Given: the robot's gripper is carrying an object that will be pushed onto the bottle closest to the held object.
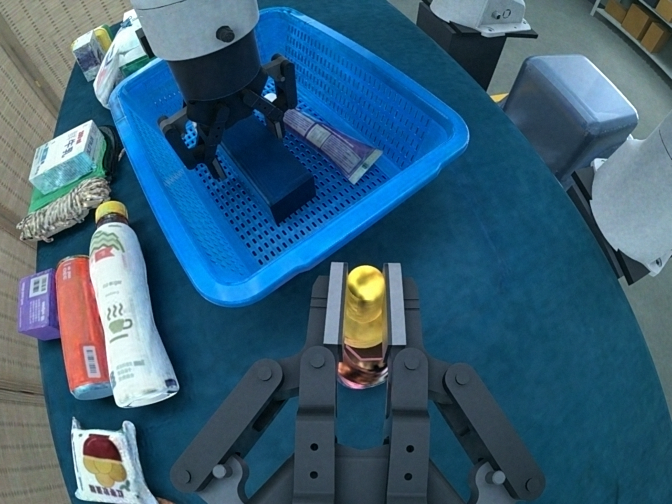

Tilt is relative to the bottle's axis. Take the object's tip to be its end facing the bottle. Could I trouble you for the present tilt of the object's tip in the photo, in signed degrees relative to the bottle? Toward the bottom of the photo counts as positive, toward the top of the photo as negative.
+5.2°
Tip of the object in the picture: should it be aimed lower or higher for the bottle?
higher
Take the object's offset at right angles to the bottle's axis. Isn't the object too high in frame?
Yes
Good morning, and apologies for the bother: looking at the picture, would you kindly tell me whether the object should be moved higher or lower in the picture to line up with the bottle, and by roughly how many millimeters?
Lower, by 8.2 mm
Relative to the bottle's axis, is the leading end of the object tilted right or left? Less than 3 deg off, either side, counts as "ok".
ok
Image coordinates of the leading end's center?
[362, 316]
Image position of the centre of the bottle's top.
[371, 333]
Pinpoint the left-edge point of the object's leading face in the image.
[328, 316]
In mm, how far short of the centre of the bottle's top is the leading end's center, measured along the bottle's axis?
Unclear from nearly end-on: about 0 to 19 mm. A look from the side would help.
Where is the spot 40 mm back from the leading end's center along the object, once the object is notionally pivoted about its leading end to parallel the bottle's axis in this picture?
[367, 295]
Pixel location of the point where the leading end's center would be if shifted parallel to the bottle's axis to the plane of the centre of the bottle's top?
[361, 318]
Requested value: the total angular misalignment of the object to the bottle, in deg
5.3 deg
